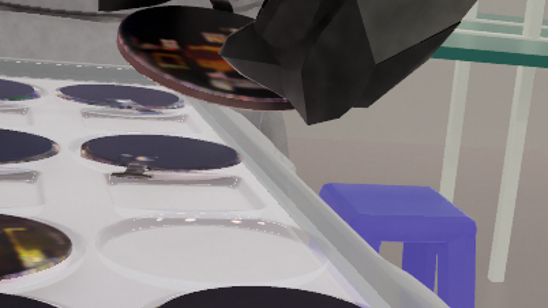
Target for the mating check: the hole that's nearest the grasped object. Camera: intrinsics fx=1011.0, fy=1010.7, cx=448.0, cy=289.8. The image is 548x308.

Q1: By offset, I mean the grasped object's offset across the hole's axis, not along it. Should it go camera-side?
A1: Yes.
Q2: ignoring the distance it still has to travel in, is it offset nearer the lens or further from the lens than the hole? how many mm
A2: further from the lens, 13.8 mm
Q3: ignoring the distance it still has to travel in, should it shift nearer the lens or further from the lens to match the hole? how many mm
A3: nearer the lens, 13.8 mm
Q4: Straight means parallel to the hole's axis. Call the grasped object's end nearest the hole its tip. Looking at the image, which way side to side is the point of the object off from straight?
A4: Left
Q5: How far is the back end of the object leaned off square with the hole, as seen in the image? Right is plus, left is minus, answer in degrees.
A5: 7.0°
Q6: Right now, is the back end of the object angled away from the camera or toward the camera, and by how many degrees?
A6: Toward the camera, 15.4 degrees
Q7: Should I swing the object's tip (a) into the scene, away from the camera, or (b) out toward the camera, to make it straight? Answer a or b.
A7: b
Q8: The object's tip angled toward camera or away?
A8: away
